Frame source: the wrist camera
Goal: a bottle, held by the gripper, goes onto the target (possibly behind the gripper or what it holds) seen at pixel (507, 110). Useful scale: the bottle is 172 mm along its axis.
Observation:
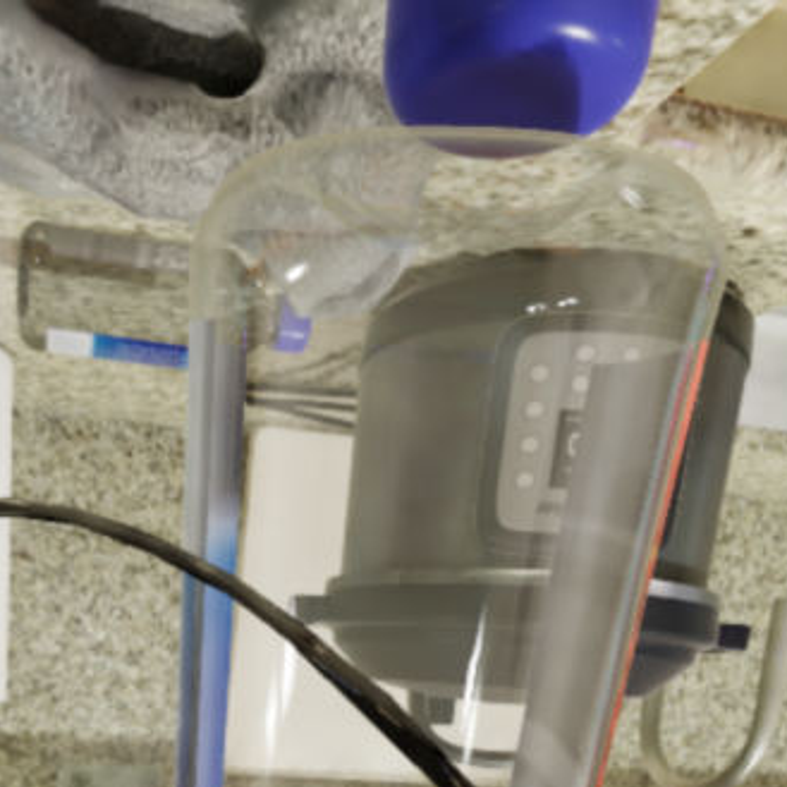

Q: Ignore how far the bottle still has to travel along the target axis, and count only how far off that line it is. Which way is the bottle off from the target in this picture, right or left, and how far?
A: Left, 5.7 mm

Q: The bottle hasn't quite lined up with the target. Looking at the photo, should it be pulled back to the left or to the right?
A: It should be pulled back to the right.

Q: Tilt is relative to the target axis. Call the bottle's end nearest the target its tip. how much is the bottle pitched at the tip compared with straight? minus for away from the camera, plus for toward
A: +13°

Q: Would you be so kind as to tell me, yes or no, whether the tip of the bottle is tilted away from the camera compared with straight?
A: No
